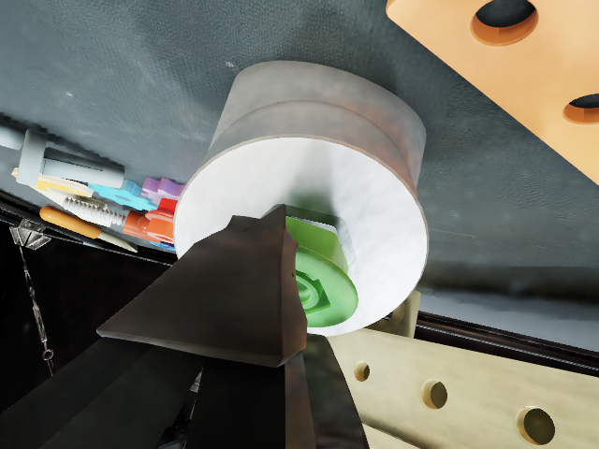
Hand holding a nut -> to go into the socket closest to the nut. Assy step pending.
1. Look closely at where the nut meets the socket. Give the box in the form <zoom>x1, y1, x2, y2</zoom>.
<zoom>180, 90, 410, 320</zoom>
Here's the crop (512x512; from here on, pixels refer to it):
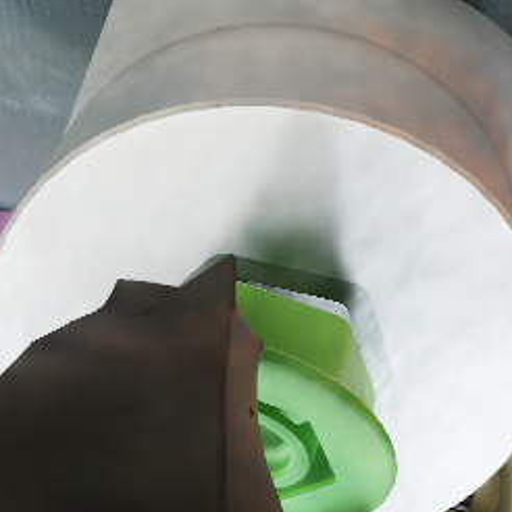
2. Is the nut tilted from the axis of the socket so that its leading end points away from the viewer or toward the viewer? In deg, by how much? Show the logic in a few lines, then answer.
If it were straight, the nut would be seen about 39° from end-on
It's seen about 54° from end-on
Its tail end leans 54 - 39 = 15° away from the viewer, so its leading end points toward the viewer
Answer: Toward, 15 degrees
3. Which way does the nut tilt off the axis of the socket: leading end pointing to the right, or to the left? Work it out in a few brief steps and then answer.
Leading end at (264, 358)
10 mm back along its center line: (240, 429)
If it were straight, that would be at (257, 417)
The difference has a component of 14.8 px to the left
At about 9.28 px/mm, that's 14.8 / 9.28 = 1.6 mm
Its tail end leans asin(1.6 / 10) = 9° that way, so its leading end points to the right
Answer: Right
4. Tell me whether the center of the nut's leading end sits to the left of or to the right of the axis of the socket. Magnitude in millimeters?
0.0 mm
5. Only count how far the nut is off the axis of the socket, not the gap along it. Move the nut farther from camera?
Yes
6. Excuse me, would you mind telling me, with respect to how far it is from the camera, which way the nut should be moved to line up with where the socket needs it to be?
Farther from the camera
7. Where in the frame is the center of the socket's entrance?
(263, 369)
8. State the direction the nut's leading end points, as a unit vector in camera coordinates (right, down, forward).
[0.26, -0.73, 0.63]
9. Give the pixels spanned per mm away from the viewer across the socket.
6.1
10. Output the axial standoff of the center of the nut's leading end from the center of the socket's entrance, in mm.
5.9 mm
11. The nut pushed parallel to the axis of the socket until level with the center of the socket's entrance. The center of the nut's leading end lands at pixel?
(268, 328)
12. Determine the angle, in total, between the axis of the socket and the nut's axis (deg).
17 degrees
